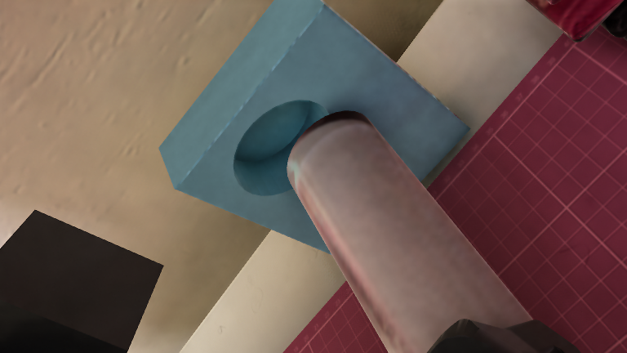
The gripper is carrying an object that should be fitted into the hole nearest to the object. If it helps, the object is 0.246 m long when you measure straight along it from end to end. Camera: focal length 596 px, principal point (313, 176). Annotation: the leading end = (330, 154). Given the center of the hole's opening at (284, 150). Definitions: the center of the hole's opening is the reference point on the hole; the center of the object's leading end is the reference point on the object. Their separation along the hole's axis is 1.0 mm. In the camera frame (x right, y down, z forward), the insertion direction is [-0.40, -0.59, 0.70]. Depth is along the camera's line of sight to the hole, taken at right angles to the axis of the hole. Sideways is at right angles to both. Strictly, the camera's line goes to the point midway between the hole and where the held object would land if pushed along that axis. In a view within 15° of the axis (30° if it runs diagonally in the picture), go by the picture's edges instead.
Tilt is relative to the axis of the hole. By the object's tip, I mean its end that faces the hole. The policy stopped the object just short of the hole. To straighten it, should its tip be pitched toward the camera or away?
Its tip should be pitched toward the camera.
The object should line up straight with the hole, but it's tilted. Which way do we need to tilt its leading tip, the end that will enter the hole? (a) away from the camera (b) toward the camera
b
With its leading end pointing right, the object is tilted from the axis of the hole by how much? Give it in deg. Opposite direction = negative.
1
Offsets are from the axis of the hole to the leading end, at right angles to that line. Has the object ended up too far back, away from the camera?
Yes
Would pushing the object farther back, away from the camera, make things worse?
Yes
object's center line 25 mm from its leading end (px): (355, 188)
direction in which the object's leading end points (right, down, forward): [-0.36, -0.58, 0.73]
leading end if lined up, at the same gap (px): (285, 151)
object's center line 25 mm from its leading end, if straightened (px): (356, 189)
